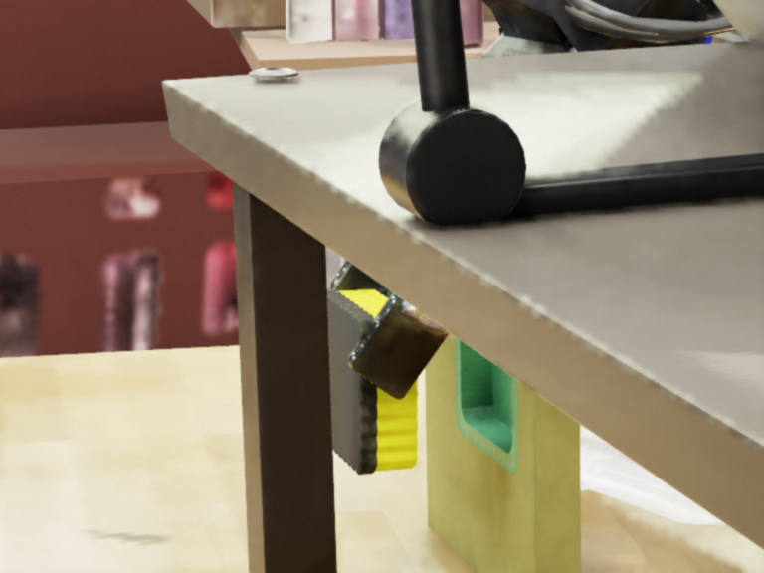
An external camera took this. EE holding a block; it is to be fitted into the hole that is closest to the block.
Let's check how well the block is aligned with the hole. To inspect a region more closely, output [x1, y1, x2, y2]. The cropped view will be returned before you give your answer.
[260, 200, 600, 540]
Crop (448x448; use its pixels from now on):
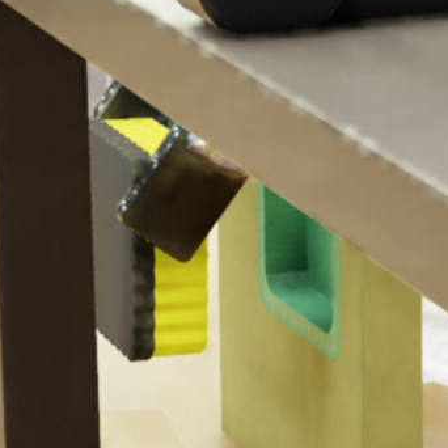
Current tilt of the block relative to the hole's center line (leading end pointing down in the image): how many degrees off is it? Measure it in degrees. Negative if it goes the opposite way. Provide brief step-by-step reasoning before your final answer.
Leading end at (178, 233)
10 mm back along its center line: (140, 235)
If it were straight, that would be at (140, 236)
The difference has a component of 0.9 px up in the image
At about 4.05 px/mm, that's 0.9 / 4.05 = 0.2 mm
Its rear end leans asin(0.2 / 10) = 1° that way, so its leading end points down in the image
=> 1
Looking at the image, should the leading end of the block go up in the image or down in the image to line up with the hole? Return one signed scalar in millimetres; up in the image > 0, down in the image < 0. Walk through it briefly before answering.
Leading end at (178, 233), hole at (296, 211)
Gap along the axis ≈ 31.1 mm
Pushed straight in, it lands at (297, 222)
Its miss has a component of 10.9 px down in the image
Scale that way ≈ 4.0 px/mm
Offset = 10.9 / 4.0 = 2.7 mm
=> 2.7
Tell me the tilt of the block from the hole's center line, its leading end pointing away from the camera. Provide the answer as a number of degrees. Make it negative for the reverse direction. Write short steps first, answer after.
Leading end at (178, 233)
10 mm back along its center line: (140, 235)
If it were straight, that would be at (140, 236)
The difference has a component of 0.1 px towards the camera
At about 1.07 px/mm, that's 0.1 / 1.07 = 0.1 mm
Its rear end leans asin(0.1 / 10) = 1° that way, so its leading end points away from the camera
=> 1
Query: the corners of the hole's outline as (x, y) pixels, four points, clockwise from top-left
(262, 90), (330, 130), (332, 338), (265, 287)
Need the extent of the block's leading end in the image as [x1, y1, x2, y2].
[149, 114, 210, 358]
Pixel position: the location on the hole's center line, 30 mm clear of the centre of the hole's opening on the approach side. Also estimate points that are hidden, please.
(182, 221)
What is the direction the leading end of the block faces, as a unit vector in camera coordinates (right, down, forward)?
[0.96, -0.05, 0.28]
